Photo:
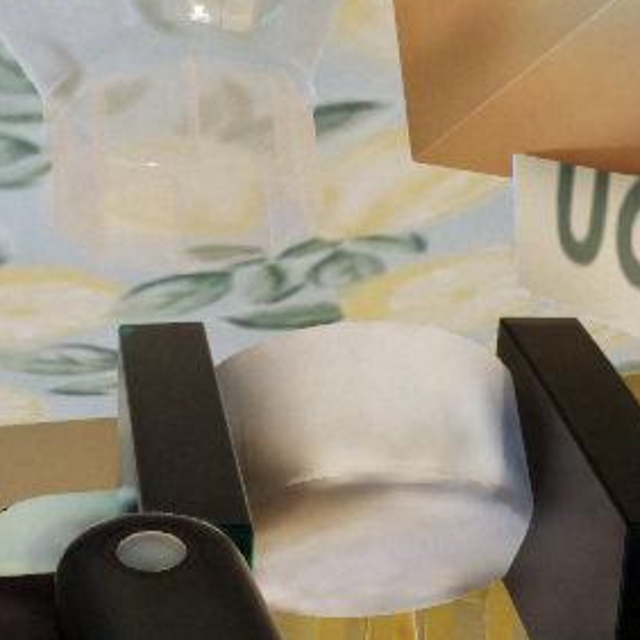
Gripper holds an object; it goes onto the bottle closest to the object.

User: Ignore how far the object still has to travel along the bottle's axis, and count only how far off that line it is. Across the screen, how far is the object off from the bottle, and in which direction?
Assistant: 12 mm to the right
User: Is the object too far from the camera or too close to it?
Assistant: Too far from the camera, by 7 mm.
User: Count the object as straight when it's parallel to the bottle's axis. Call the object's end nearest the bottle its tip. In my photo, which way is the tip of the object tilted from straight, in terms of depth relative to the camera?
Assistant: Away from the camera
